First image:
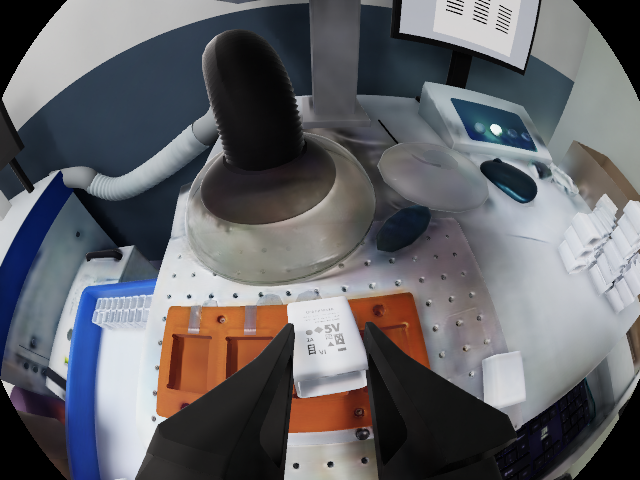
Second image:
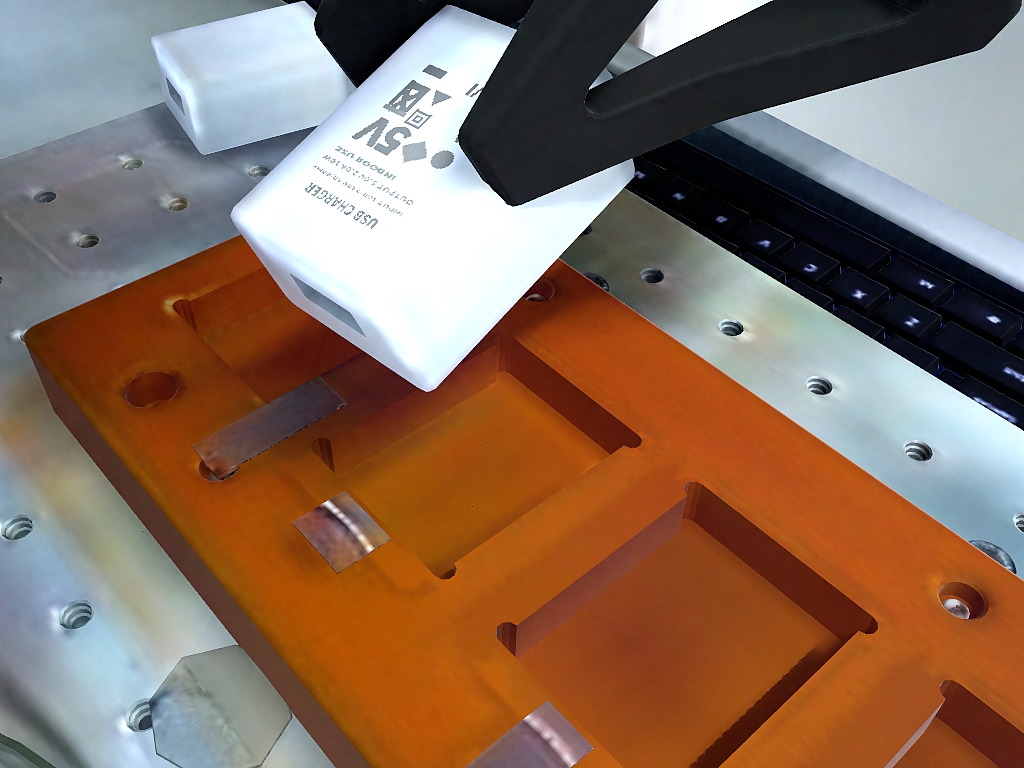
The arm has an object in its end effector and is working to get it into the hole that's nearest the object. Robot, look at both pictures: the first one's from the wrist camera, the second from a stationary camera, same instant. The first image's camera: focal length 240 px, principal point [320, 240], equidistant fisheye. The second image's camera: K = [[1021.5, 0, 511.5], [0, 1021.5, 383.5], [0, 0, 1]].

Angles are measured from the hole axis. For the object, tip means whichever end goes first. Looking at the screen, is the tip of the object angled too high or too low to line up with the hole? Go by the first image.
Too low
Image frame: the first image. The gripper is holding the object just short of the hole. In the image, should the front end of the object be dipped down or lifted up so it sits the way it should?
up
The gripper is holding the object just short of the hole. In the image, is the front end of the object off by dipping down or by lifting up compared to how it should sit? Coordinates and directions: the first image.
down
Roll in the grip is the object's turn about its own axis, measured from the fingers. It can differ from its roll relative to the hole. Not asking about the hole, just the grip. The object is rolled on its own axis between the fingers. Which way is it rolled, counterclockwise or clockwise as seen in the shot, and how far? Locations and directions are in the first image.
Counterclockwise, 10°
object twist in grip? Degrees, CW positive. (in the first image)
-10°
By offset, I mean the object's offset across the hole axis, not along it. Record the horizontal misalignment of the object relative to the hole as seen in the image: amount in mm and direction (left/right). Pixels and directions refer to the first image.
5 mm right
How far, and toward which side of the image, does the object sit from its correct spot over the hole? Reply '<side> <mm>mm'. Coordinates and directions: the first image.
right 5mm
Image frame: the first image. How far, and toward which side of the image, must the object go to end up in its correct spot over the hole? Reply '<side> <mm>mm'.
left 5mm
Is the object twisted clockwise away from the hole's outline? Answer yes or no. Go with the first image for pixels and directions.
No
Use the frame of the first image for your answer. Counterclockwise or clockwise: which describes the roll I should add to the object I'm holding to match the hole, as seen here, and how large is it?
Clockwise, 6°.
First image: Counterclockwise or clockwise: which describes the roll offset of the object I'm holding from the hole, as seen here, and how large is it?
Counterclockwise, 6°.
